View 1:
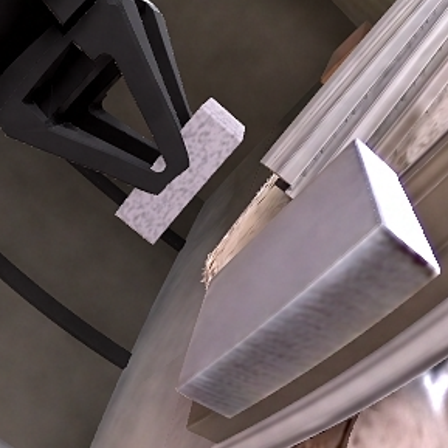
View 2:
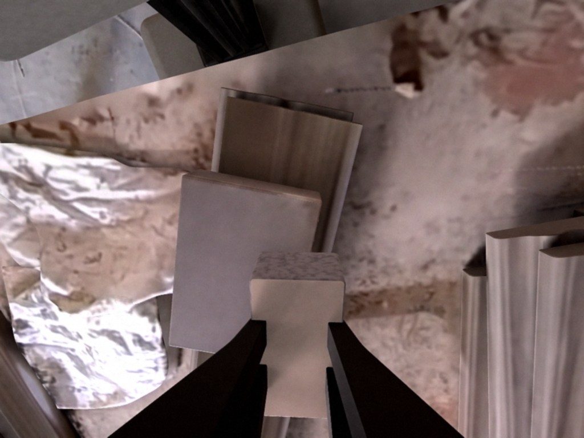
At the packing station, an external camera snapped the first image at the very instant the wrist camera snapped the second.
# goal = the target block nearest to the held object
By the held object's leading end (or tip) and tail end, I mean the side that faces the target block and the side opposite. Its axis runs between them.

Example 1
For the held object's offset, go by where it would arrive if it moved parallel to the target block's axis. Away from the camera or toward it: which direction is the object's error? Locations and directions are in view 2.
Toward the camera.
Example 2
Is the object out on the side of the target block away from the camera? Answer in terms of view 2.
No
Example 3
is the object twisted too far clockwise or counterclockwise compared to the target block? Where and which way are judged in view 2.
counterclockwise
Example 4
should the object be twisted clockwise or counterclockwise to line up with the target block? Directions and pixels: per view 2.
clockwise
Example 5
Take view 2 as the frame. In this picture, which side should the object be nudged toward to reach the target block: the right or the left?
It should be nudged toward the left.
